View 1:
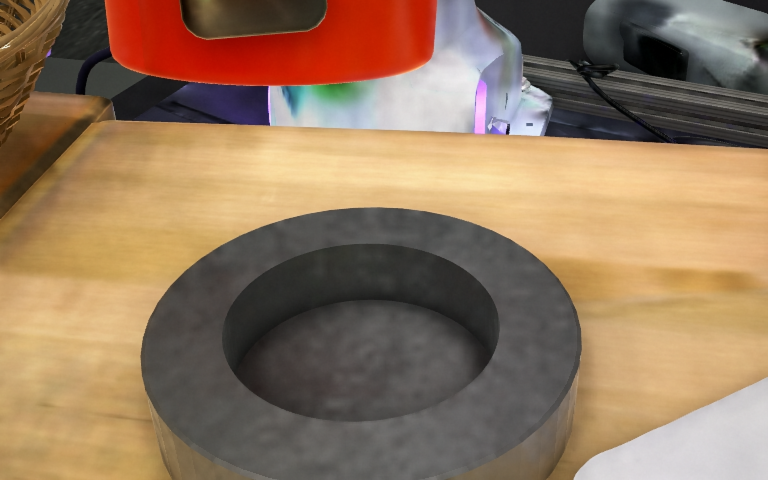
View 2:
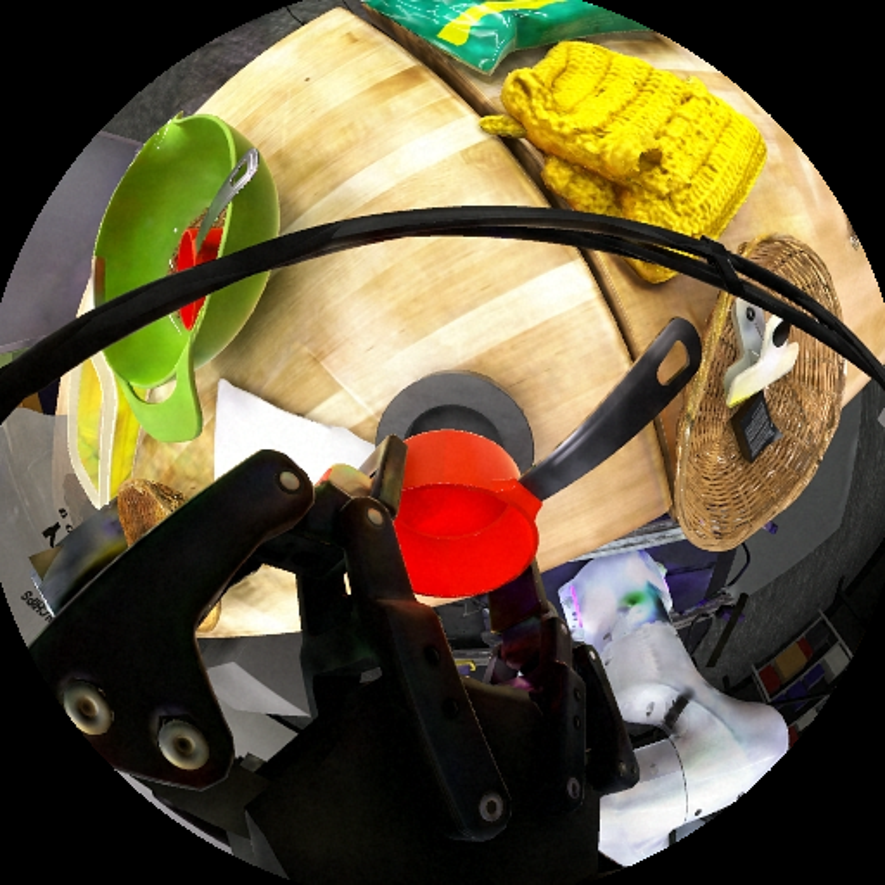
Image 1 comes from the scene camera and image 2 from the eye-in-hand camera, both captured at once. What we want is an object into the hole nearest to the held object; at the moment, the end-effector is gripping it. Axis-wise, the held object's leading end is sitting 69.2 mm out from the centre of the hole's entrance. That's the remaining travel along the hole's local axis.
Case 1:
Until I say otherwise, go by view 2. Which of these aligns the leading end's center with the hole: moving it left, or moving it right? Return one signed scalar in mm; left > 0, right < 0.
2.9
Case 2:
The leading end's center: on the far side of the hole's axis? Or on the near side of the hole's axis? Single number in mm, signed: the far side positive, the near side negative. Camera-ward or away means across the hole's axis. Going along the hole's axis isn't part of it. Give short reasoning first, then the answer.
View 2: leading end at (447,491), hole at (452,455)
View 1: leading end at (275,57), hole at (360,322)
Let g be the gap along the axis, d the offset away from view 2's camera, and s the offset to the right in view 2
s ≈ 2.9 mm
In view 2 it looks 14.6 mm out along the axis: 0.39 g + 0.92 d - 0.02 s = 14.6
In view 1 it looks 50.8 mm out along the axis: 0.77 g + 0.33 d + 0.54 s = 50.8
Solving: g = 69.8 mm, d = -13.7 mm
So: -13.7
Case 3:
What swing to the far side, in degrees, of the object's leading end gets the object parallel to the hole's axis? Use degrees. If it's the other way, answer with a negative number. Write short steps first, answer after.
If it were straight, the object would be seen about 30° from end-on
It's seen about 41° from end-on
Its tail end leans 41 - 30 = 11° to the far side, so its leading end points to the near side
So: 11
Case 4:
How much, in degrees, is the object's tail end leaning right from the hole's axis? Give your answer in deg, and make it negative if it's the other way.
10
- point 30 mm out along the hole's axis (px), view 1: (354,214)
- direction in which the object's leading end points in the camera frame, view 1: [-0.02, 0.94, 0.34]
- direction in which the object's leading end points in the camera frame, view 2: [0.02, -0.54, 0.84]
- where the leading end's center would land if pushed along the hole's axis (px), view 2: (463,436)
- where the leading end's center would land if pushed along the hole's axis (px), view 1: (304,338)
